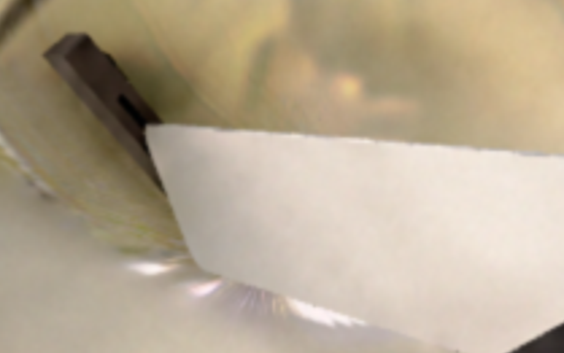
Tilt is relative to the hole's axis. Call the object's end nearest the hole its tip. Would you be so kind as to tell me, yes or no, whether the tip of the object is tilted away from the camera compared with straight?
Yes
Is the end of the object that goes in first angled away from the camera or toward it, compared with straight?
away
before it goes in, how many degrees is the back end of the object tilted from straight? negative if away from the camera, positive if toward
+4°
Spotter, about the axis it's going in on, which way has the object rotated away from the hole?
Clockwise
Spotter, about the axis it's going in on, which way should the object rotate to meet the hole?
Counterclockwise
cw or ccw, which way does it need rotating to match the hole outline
ccw
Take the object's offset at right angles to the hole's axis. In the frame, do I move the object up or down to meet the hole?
up
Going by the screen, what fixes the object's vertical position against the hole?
Bring it higher
